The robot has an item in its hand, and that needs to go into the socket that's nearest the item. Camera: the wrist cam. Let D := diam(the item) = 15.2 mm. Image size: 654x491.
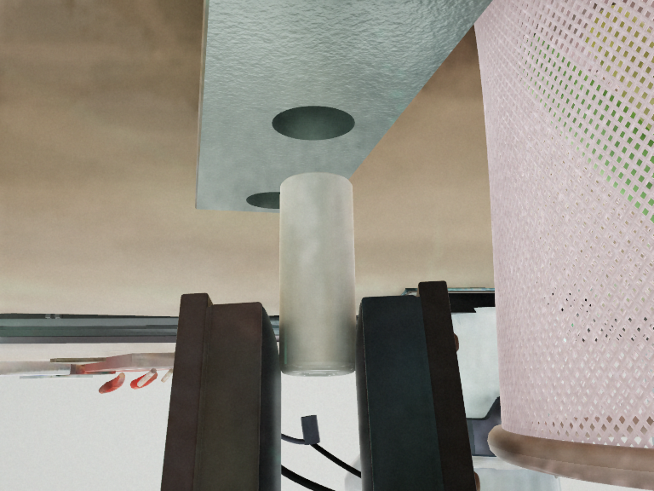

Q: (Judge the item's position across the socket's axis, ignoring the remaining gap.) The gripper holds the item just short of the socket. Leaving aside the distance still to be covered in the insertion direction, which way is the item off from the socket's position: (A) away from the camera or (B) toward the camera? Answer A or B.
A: A
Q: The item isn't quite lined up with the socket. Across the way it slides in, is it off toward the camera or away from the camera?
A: away
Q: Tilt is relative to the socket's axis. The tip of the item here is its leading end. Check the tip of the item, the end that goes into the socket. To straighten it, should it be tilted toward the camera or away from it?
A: Toward the camera
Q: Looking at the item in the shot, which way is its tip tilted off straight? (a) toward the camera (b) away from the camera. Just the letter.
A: b
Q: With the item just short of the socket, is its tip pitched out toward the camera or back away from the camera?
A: Back away from the camera
